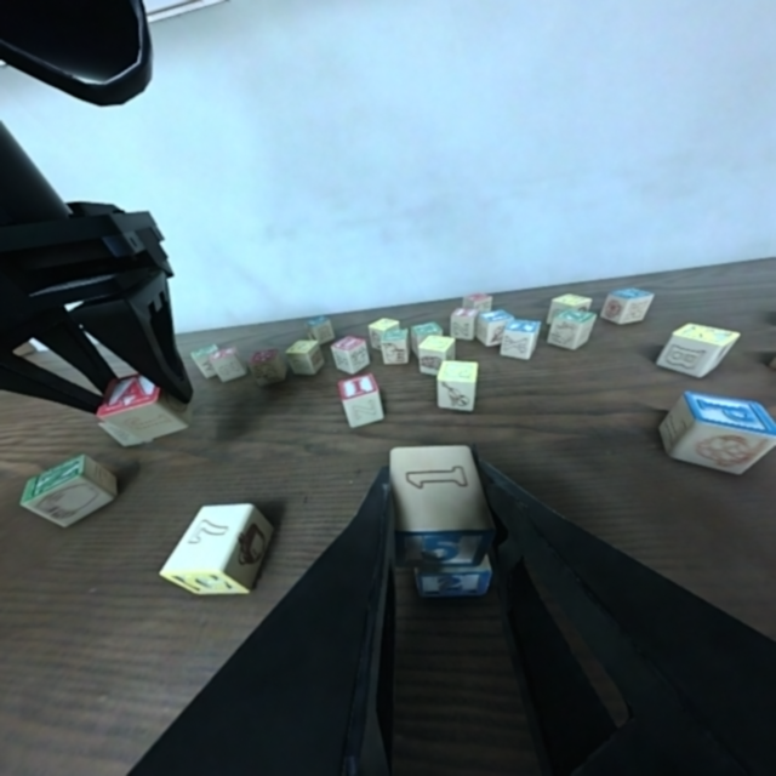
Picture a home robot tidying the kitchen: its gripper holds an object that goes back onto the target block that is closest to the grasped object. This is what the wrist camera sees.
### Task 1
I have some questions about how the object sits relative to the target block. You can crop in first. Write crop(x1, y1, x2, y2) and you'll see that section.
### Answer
crop(320, 430, 520, 630)
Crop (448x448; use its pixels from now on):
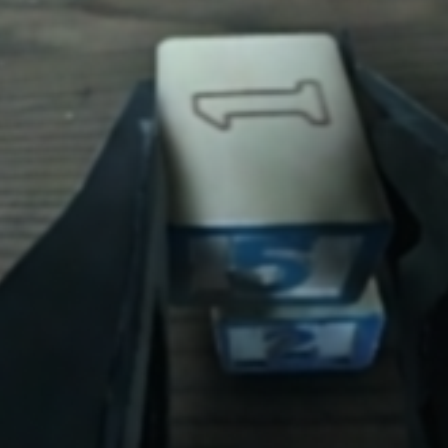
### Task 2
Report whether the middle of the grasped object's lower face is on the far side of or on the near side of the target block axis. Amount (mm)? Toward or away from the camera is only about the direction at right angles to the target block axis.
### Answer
Near side, 2.7 mm
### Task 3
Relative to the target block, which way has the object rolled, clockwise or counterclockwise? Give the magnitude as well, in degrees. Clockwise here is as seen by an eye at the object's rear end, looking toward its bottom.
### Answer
0°
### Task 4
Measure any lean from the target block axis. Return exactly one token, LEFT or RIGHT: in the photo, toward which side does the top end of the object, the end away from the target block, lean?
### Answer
RIGHT
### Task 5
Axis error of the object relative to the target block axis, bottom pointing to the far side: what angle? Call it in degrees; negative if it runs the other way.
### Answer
1
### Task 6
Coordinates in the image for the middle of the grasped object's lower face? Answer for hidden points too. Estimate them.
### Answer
(249, 208)
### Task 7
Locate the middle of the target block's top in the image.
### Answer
(282, 224)
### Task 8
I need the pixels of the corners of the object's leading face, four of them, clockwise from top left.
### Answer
(166, 132), (313, 129), (357, 307), (168, 309)
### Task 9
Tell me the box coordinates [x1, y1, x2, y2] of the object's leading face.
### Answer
[166, 129, 357, 309]
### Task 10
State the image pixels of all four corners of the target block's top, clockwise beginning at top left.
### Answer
(203, 154), (335, 145), (384, 315), (216, 322)
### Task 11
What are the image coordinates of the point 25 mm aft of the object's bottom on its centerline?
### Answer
(257, 133)
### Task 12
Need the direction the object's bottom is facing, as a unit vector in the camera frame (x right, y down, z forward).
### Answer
[0.06, 0.80, 0.60]
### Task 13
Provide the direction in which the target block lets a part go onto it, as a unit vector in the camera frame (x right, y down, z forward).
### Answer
[0.13, 0.80, 0.58]
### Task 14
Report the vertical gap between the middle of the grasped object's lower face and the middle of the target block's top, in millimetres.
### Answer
11.2 mm
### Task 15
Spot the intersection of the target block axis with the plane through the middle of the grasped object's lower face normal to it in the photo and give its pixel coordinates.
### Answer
(282, 196)
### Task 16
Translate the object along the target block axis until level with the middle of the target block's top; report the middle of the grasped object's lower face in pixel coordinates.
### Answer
(251, 236)
